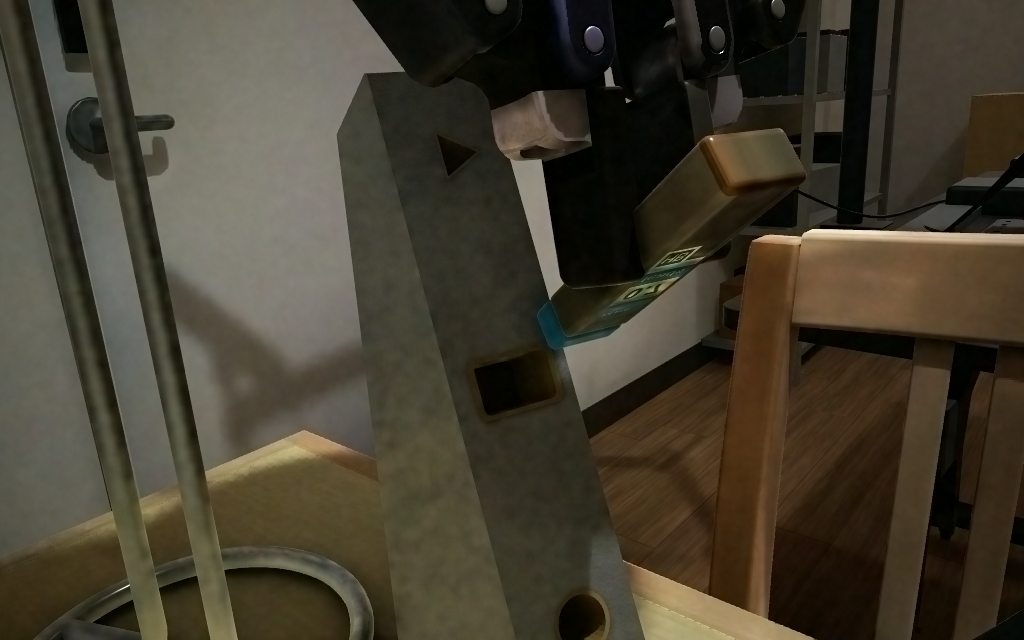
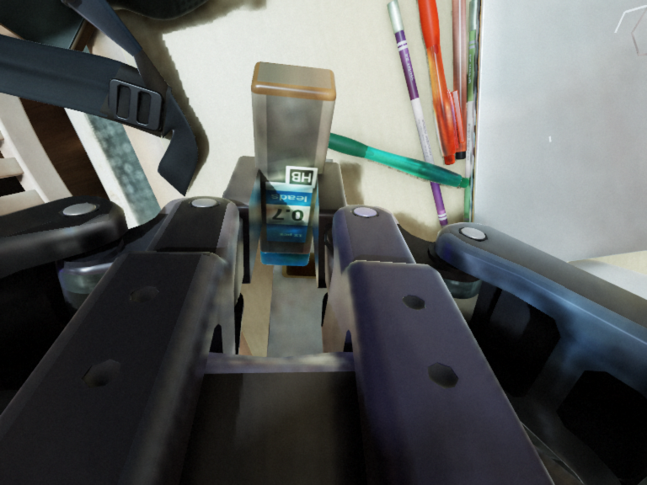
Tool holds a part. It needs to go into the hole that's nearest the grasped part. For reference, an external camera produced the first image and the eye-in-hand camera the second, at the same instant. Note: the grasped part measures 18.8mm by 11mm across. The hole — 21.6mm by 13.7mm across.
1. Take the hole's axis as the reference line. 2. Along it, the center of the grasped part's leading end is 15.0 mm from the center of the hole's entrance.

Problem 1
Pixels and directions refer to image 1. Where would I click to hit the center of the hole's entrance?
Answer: (516, 381)
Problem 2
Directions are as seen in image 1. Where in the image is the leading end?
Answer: (571, 325)
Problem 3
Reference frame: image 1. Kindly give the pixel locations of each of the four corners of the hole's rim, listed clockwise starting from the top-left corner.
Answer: (472, 364), (544, 347), (558, 396), (486, 417)
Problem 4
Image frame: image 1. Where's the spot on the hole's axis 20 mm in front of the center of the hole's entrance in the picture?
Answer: (551, 370)
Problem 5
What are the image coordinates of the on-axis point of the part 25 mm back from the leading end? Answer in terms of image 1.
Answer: (619, 282)
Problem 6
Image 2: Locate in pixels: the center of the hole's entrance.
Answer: (310, 265)
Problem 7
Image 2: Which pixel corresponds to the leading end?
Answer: (284, 255)
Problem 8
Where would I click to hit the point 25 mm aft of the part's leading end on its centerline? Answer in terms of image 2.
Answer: (287, 215)
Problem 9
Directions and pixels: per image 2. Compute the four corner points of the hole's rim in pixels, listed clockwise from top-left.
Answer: (287, 253), (332, 255), (334, 277), (286, 275)
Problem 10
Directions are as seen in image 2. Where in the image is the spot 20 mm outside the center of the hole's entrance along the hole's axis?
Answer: (314, 232)
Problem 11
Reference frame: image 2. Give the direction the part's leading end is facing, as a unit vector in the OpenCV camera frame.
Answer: [-0.13, 0.58, 0.80]
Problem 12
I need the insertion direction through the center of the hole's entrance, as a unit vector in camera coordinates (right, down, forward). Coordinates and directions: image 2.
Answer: [-0.12, 0.73, 0.67]
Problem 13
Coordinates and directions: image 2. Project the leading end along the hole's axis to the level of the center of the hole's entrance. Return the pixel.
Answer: (283, 280)
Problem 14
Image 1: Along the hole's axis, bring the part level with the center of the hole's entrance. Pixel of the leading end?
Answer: (545, 336)
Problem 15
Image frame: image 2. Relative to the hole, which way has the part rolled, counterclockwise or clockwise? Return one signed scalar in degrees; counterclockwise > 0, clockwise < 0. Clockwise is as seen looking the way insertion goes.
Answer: 0
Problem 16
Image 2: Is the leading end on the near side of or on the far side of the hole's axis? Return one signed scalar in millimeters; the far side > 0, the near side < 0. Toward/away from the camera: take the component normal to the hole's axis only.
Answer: -10.5
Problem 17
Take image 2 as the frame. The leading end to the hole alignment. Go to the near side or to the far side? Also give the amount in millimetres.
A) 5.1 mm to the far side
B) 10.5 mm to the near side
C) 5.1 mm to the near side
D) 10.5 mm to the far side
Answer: D
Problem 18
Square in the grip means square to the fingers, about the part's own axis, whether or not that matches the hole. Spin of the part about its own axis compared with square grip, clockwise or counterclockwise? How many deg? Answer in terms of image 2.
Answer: 0 degrees
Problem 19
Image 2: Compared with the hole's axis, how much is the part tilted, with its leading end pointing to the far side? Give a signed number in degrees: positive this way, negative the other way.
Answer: +12
